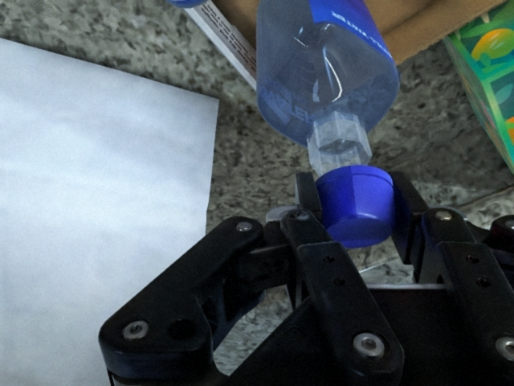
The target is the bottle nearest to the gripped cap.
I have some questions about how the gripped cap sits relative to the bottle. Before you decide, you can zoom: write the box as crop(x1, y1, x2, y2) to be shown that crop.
crop(240, 110, 390, 260)
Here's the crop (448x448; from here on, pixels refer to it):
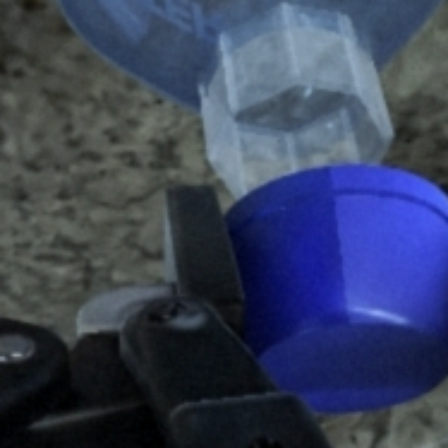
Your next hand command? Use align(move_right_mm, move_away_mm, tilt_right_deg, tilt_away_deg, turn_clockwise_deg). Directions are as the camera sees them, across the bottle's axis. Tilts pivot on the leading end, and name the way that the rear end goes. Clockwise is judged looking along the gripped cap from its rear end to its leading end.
align(-2.1, -2.7, 4, -11, 0)
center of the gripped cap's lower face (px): x=331, y=228
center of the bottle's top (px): x=300, y=148
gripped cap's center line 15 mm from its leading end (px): x=344, y=325
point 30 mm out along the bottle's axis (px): x=331, y=307
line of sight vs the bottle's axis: 43°
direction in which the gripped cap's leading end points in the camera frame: [0.02, -0.84, 0.54]
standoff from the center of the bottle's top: 14.0 mm
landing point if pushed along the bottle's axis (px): x=317, y=158
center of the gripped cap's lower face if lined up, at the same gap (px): x=313, y=217
